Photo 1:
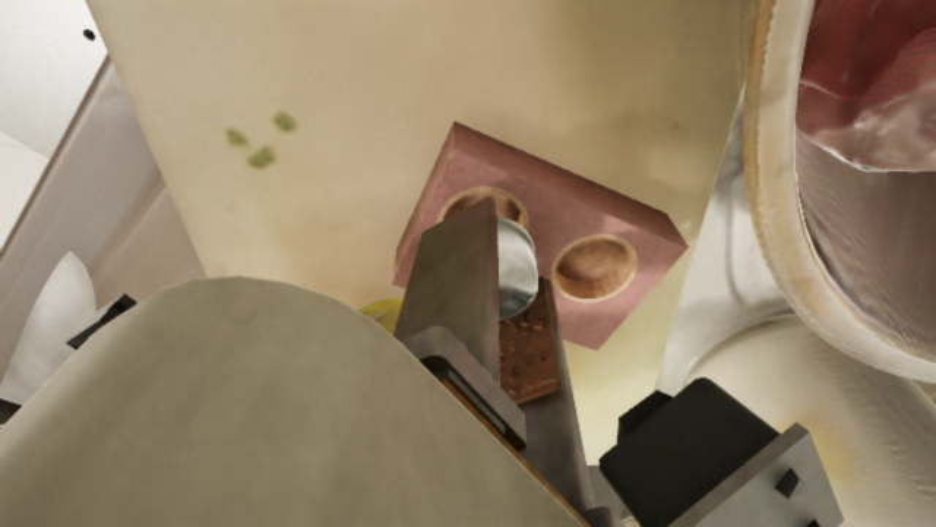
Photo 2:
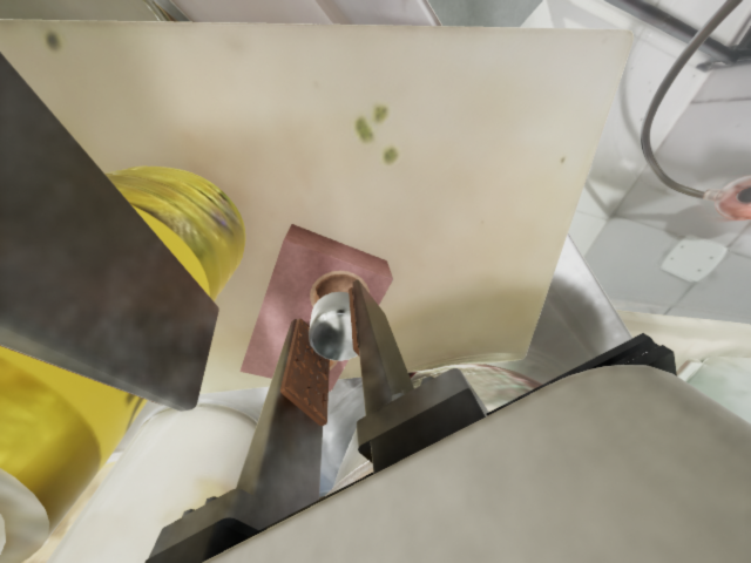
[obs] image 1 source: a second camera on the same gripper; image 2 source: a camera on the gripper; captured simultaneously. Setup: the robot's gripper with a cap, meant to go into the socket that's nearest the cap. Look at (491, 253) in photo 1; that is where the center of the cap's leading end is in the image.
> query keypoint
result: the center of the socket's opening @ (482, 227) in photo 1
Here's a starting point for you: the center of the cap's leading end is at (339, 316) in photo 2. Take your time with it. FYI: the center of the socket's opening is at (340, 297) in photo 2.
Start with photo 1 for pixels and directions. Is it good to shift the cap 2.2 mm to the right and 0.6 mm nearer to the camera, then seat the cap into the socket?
No. That move goes the wrong way. Swing the cap's back end 3 deg to the right, pivoting on its leading end. Shift the cap 2.2 mm to the left and 0.6 mm nearer to the camera. Then push it straight in.
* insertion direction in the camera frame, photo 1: [-0.02, -0.60, 0.80]
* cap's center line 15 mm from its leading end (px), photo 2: (340, 332)
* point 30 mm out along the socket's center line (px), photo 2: (340, 329)
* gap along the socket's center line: 15.7 mm
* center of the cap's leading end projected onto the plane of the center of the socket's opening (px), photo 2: (339, 300)
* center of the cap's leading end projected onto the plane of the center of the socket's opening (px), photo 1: (488, 228)
